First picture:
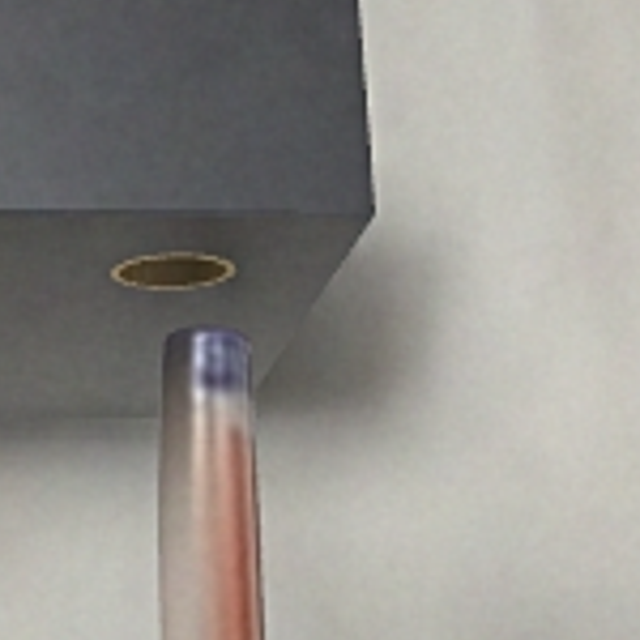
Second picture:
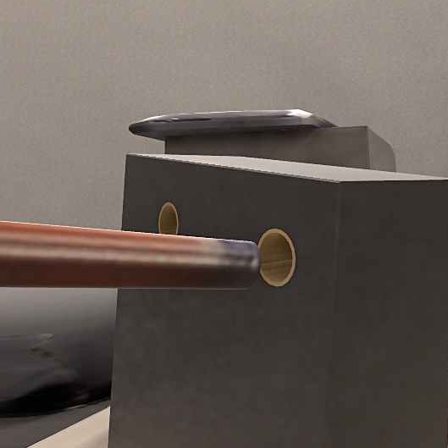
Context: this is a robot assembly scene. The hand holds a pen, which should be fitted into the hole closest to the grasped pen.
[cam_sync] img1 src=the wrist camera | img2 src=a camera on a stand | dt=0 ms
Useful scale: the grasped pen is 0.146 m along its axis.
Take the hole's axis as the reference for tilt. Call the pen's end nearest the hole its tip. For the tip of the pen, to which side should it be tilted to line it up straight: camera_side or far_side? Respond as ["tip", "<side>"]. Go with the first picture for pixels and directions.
["tip", "camera_side"]
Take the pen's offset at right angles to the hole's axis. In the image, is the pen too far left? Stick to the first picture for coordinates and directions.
No
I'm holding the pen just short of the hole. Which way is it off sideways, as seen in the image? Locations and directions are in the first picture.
Right.
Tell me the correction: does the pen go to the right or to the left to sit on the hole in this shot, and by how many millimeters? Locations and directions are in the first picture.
To the left, 3.3 millimeters
